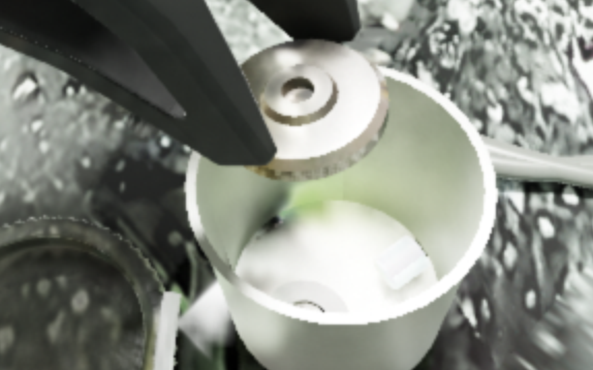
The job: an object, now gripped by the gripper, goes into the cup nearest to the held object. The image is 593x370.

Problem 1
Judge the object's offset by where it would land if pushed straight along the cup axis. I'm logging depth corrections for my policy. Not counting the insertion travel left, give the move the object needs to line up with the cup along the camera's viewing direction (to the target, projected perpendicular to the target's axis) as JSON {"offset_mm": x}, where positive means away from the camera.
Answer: {"offset_mm": -4}
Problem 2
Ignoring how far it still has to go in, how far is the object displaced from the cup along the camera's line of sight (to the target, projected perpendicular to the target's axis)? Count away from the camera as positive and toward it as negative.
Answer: +4 mm
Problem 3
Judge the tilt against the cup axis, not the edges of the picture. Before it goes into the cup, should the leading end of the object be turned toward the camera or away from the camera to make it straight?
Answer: away
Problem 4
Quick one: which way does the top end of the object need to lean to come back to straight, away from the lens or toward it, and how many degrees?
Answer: Toward the lens, 3°
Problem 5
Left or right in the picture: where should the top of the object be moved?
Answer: Right
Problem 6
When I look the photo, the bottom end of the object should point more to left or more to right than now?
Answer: left
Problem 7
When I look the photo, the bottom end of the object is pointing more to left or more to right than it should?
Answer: right
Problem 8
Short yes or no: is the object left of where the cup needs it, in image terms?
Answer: Yes
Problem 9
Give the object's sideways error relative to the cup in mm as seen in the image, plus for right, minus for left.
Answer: -6 mm
